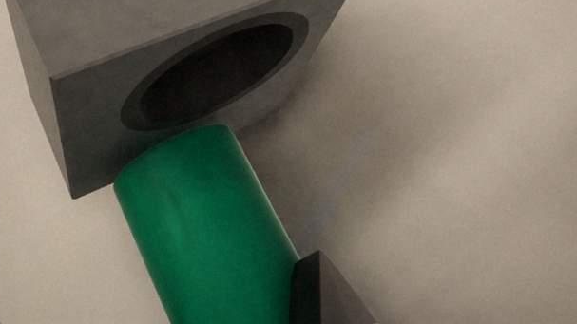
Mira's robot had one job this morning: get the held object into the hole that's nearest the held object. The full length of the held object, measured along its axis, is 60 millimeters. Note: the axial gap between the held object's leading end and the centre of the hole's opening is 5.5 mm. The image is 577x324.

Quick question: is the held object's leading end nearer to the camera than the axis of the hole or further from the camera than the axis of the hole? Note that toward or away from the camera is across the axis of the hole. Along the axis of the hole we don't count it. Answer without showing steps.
further

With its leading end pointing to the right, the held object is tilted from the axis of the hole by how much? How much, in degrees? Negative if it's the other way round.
0

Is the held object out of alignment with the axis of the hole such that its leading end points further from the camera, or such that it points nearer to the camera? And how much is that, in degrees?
further, 1°

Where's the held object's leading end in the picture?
(172, 157)

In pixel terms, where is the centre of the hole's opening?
(217, 76)

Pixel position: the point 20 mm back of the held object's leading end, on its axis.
(210, 236)

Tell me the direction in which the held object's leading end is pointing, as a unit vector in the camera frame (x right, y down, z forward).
[-0.44, -0.81, 0.39]

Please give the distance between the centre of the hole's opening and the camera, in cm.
13.7 cm

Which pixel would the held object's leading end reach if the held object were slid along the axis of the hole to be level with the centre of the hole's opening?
(162, 136)

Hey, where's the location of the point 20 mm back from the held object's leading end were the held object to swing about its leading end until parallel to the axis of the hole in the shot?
(210, 236)
